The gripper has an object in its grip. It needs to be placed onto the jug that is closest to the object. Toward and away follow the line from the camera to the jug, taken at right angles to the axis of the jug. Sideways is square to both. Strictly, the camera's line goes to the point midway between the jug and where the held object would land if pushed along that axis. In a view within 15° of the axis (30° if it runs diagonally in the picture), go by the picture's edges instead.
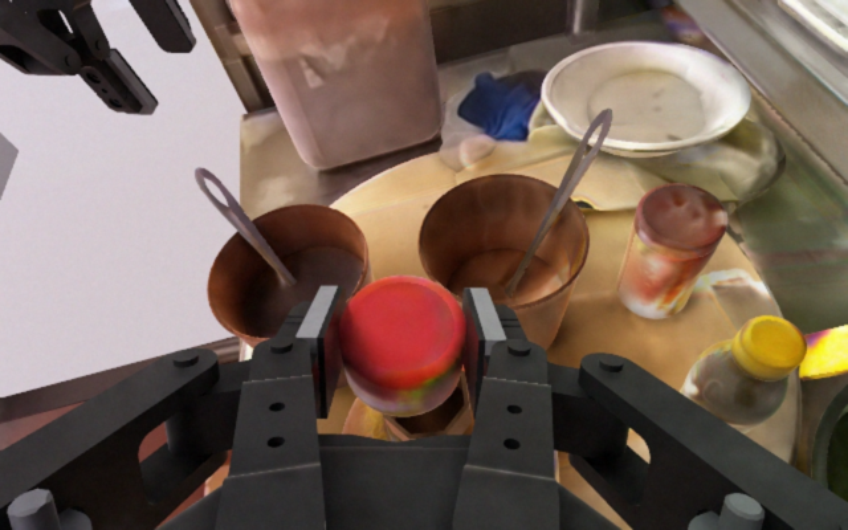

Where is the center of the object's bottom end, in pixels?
(403, 361)

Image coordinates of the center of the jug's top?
(424, 394)

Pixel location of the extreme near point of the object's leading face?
(424, 414)

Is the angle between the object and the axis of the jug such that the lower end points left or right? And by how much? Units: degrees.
10° left

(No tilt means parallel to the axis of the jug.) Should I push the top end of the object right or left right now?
Left

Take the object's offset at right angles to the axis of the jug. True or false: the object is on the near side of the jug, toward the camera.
False

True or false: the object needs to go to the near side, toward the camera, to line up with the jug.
True
